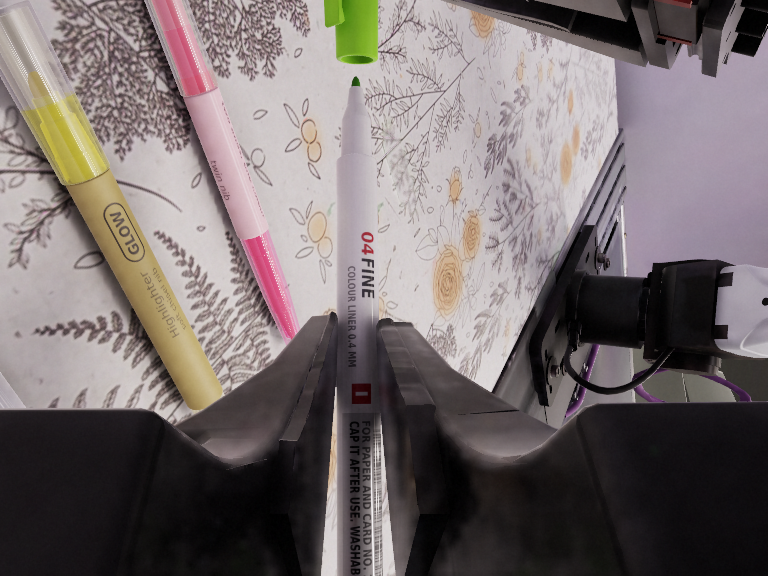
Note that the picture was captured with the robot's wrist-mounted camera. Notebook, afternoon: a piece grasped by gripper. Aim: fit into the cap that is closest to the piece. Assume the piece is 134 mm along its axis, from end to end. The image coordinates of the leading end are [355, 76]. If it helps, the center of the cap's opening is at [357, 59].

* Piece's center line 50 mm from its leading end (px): [357, 262]
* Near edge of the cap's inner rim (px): [357, 55]
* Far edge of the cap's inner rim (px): [357, 62]
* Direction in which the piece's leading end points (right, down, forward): [-0.02, -0.98, 0.20]
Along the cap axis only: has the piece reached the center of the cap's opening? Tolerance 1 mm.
No
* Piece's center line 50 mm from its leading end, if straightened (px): [357, 267]
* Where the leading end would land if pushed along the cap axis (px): [355, 55]
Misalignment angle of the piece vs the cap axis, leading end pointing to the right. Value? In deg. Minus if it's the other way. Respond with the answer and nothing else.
0
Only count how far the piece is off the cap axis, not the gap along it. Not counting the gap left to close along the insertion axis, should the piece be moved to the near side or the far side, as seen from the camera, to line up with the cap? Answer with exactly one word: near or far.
far
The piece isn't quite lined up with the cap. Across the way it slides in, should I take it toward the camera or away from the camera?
away
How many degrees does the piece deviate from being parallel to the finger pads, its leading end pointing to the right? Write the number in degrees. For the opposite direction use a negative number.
0
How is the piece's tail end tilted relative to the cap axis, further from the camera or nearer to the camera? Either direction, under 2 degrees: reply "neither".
Nearer
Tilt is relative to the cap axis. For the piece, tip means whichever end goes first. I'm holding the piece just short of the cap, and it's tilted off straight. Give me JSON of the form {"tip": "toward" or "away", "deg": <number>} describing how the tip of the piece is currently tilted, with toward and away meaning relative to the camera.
{"tip": "away", "deg": 19}
